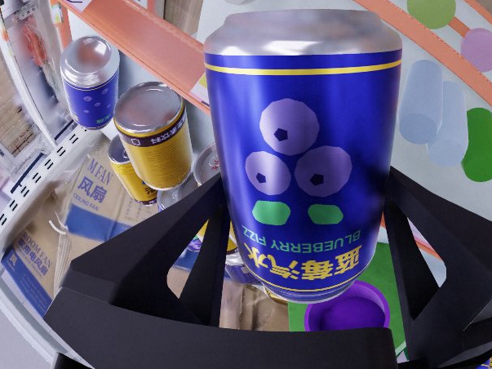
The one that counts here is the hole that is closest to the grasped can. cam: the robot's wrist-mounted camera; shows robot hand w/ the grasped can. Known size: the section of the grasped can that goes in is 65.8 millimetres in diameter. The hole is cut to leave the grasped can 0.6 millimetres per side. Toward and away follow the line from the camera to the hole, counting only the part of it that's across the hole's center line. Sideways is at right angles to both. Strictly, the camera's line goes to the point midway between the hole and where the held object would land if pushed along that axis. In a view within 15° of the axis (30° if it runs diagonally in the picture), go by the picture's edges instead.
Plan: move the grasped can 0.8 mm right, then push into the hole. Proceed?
Not yet. Swing the grasped can's rear end 18.3 degrees left and 3.6 degrees closer to the camera, pivoting on its leading end. Then make that move, and slide it straight in.
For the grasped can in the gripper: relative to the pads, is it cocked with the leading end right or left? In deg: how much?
Left, 1.2 degrees
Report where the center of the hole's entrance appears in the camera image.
(346, 317)
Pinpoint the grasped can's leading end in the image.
(307, 260)
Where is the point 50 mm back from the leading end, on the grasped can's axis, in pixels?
(305, 182)
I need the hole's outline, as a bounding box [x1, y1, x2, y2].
[308, 283, 385, 353]
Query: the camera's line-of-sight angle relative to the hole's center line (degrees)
18.0 degrees
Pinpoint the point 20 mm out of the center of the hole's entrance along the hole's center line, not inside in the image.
(342, 311)
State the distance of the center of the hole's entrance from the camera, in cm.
25.5 cm
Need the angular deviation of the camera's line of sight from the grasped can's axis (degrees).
39.4 degrees
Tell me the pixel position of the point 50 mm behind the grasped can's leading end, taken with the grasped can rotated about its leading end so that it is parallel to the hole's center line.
(272, 201)
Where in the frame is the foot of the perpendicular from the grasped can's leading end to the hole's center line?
(308, 259)
